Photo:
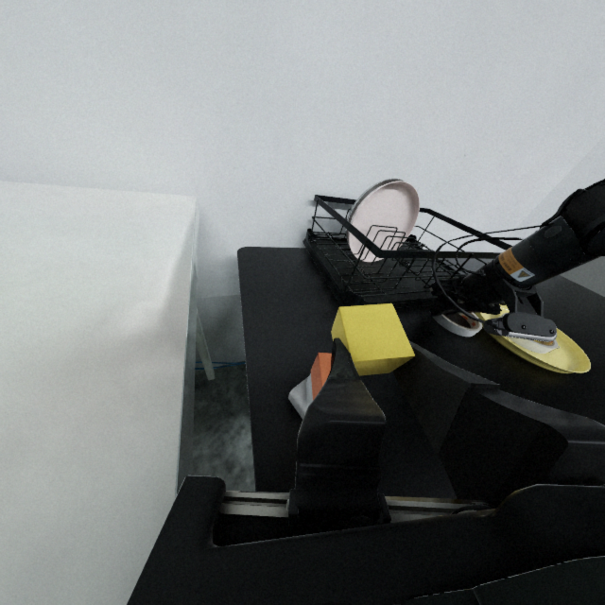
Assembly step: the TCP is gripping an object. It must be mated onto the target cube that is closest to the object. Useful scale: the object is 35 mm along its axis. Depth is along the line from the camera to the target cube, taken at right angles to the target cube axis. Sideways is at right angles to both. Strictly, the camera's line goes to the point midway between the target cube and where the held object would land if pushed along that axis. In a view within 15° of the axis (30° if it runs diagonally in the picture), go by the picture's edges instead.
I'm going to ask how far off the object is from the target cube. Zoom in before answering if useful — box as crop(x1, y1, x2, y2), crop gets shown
crop(270, 300, 420, 450)
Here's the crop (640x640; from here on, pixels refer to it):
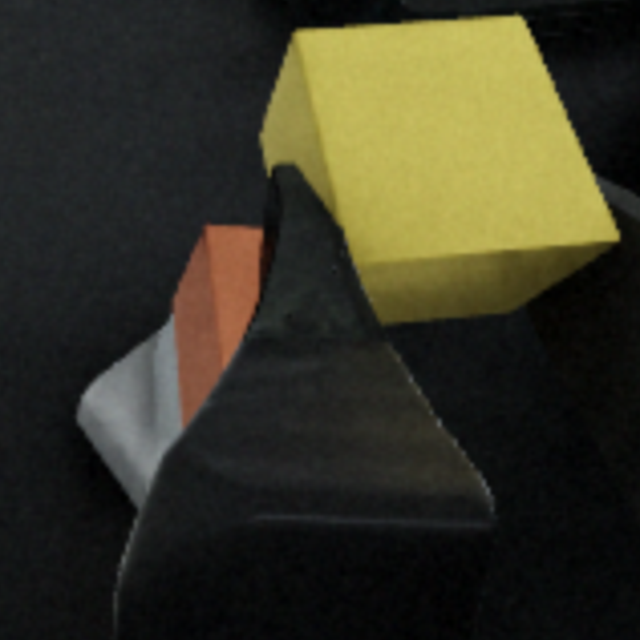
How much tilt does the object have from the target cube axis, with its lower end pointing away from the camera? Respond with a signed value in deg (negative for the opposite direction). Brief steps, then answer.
Lower end at (376, 218)
30 mm back along its center line: (432, 141)
If it were straight, that would be at (455, 105)
The difference has a component of 36.9 px closer to the camera
At about 4.65 px/mm, that's 36.9 / 4.65 = 7.9 mm
Its top leans asin(7.9 / 30) = 15° that way, so its lower end points farther from the camera
Final answer: 15
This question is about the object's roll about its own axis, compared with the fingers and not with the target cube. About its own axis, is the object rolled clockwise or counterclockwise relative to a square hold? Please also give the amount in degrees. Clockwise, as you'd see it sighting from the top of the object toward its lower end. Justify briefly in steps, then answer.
Across its lower end, its midline runs from (351, 127) to (405, 323)
Square in the fingers, that would run from (363, 127) to (392, 323)
So it's rolled about 7° counterclockwise
Final answer: counterclockwise, 7 degrees
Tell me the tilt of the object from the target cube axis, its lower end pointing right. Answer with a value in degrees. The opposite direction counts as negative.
0
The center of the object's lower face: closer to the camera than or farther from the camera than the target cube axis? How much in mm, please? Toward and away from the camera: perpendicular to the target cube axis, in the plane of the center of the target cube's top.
closer, 0.2 mm
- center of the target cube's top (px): (297, 304)
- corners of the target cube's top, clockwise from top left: (204, 222), (357, 231), (403, 397), (223, 392)
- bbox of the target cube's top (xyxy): [204, 222, 403, 397]
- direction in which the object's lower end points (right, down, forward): [0.00, 0.57, 0.82]
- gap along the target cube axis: 35.7 mm
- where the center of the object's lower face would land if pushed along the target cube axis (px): (309, 314)
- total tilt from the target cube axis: 15 degrees
